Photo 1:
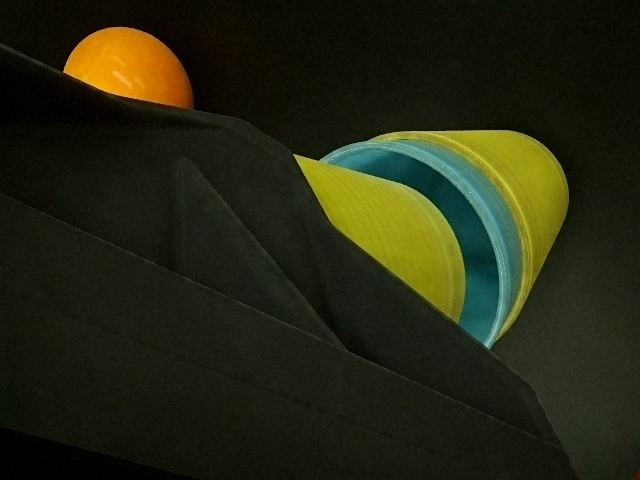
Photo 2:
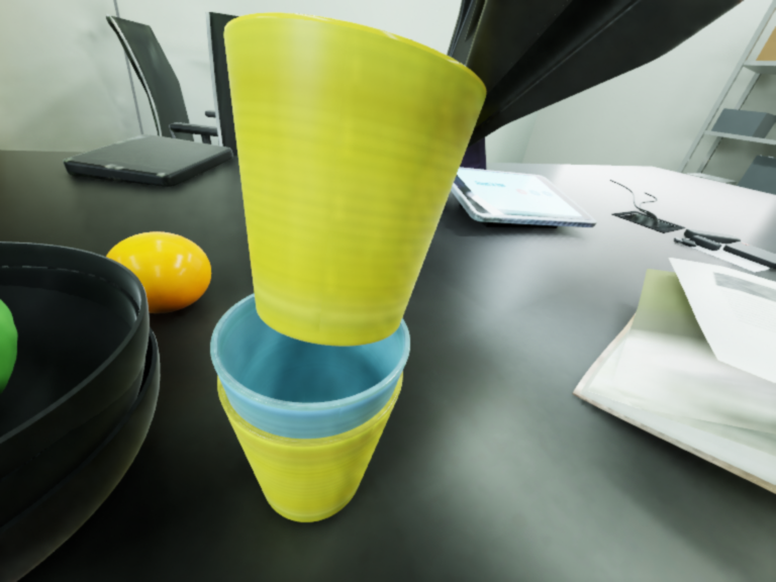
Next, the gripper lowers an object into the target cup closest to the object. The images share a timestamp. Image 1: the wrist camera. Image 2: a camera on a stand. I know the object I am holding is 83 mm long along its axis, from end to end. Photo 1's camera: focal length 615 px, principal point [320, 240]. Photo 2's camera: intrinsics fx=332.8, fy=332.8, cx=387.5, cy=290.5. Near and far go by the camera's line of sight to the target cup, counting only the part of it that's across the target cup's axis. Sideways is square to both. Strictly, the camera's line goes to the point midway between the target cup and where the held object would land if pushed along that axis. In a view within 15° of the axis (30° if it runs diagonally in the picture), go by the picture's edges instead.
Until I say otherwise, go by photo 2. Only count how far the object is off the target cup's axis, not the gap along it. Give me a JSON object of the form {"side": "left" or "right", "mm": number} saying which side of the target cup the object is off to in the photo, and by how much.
{"side": "right", "mm": 5.3}

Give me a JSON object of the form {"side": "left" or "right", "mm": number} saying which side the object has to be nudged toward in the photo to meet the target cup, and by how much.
{"side": "left", "mm": 5.3}

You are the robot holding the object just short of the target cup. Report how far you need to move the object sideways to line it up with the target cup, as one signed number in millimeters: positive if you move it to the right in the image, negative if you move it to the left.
-5.3 mm

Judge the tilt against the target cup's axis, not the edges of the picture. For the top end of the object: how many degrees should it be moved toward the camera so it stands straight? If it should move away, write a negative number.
+12°

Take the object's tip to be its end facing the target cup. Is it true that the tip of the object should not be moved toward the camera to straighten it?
Yes

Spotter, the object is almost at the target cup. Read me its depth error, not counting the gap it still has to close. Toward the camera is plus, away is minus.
+1.6 mm

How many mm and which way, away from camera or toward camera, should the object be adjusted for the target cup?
1.6 mm away from the camera.

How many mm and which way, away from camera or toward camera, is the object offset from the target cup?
1.6 mm toward the camera.

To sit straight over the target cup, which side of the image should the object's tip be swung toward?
Right
